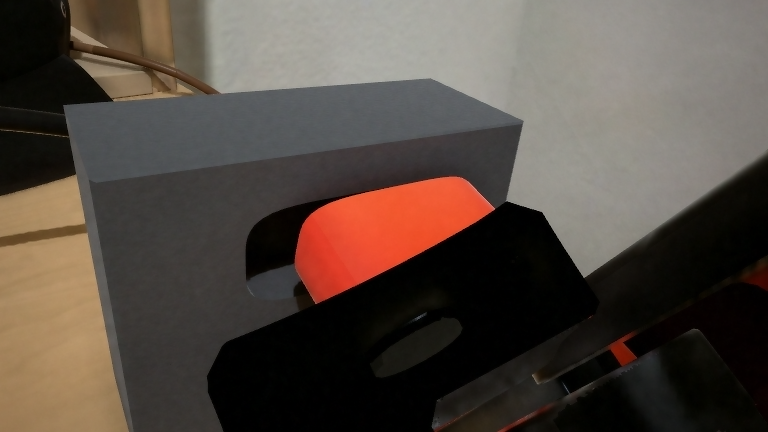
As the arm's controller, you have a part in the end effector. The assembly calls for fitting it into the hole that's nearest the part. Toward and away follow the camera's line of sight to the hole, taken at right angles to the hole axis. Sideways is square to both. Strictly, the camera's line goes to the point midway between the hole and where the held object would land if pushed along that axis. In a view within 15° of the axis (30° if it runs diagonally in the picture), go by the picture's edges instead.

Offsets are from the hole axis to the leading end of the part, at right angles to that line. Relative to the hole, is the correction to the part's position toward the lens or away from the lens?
Toward the lens

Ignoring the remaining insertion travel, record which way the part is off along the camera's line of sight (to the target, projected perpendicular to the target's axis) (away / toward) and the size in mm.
Away, 0.8 mm

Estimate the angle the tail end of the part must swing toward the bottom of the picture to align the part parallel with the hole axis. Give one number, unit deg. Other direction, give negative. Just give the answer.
-8

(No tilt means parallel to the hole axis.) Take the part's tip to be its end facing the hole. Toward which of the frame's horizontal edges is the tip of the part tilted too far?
Toward the top edge

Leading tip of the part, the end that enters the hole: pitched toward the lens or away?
Toward the lens

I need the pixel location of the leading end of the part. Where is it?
x=385, y=223

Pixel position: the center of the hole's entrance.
x=342, y=242

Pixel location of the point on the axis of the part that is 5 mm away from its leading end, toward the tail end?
x=398, y=239

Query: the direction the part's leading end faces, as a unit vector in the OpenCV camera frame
[-0.50, -0.64, 0.59]

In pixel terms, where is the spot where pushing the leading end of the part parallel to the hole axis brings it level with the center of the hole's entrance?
x=374, y=213
